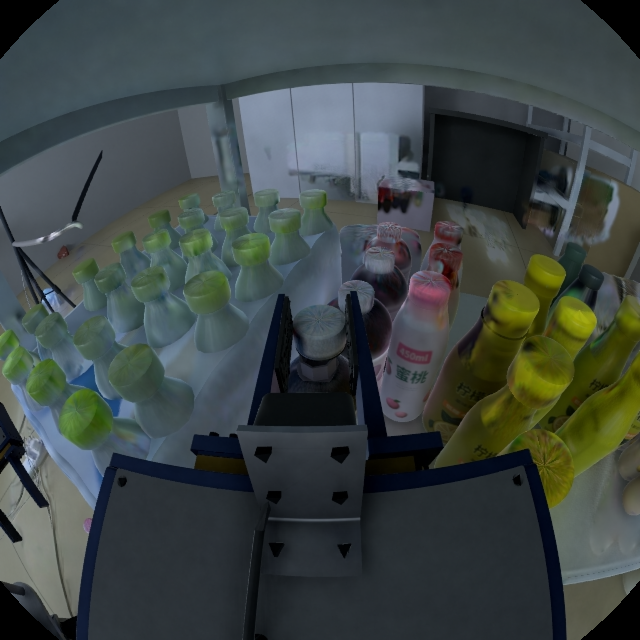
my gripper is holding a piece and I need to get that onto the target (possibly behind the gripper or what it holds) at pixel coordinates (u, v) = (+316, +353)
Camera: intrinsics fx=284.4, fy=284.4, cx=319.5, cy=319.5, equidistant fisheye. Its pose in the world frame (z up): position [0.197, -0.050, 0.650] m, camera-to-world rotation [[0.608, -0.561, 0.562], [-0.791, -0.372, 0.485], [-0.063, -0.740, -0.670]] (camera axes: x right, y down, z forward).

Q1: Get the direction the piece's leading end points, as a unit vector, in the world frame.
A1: [0.00, -0.01, -1.00]
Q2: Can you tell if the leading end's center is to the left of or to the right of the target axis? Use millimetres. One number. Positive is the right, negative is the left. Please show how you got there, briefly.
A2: Leading end at (320, 342), target at (316, 353)
Gap along the axis ≈ 21.8 mm
Pushed straight on, it lands at (322, 364)
Its miss has a component of 4.7 px to the right
Scale that way ≈ 1.45 px/mm
Offset = 4.7 / 1.45 = 3.2 mm
Final answer: 3.2
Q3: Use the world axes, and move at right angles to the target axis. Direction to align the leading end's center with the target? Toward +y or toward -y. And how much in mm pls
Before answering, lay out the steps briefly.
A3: Move to the right ≈ -3.2 mm, along [0.67, -0.74, 0.00]
Move further from the camera ≈ 9.8 mm, along [0.74, 0.67, 0.00]
y: -3.2 × -0.74 + 9.8 × 0.67 = 8.9 mm
Final answer: +y, 8.9 mm
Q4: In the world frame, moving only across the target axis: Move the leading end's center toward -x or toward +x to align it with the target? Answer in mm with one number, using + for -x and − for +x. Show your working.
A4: Move to the right ≈ -3.2 mm, along [0.67, -0.74, 0.00]
Move further from the camera ≈ 9.8 mm, along [0.74, 0.67, 0.00]
x: -3.2 × 0.67 + 9.8 × 0.74 = 5.1 mm
Final answer: -5.1
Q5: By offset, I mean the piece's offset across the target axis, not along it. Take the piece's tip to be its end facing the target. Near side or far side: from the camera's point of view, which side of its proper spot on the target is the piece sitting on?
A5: Near side
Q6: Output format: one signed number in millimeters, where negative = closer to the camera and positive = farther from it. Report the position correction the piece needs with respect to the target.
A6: 9.8
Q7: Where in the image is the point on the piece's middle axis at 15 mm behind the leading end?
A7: (318, 324)
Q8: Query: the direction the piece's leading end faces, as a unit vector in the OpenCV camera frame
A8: [0.07, 0.74, 0.67]
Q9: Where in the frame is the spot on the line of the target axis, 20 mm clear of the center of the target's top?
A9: (314, 333)
